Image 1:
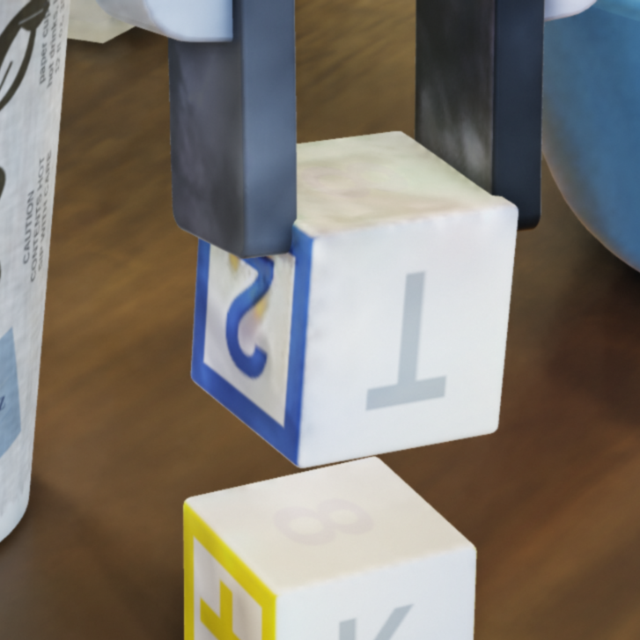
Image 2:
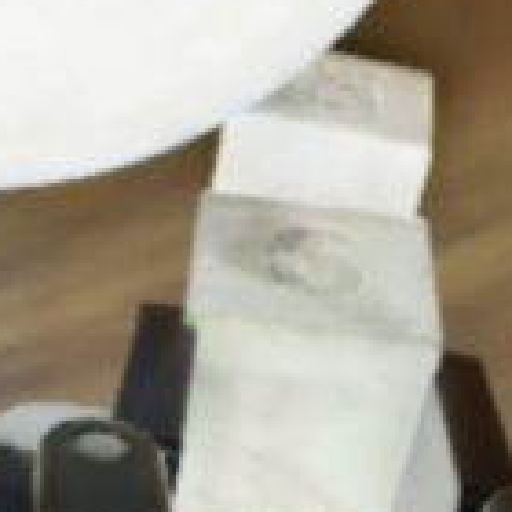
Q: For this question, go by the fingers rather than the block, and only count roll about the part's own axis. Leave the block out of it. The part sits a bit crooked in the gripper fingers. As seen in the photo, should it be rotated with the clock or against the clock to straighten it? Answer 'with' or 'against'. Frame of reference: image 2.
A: with

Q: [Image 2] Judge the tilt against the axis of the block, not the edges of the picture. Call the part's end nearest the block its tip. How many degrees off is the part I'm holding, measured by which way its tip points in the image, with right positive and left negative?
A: -4°

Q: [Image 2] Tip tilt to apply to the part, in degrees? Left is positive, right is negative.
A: -4°

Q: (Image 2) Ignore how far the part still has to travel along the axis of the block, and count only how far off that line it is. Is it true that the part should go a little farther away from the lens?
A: No

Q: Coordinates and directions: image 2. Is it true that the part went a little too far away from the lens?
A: Yes

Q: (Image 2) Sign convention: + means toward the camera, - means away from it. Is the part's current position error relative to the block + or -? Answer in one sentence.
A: The error is -.

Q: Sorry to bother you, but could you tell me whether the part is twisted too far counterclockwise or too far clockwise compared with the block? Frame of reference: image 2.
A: Counterclockwise
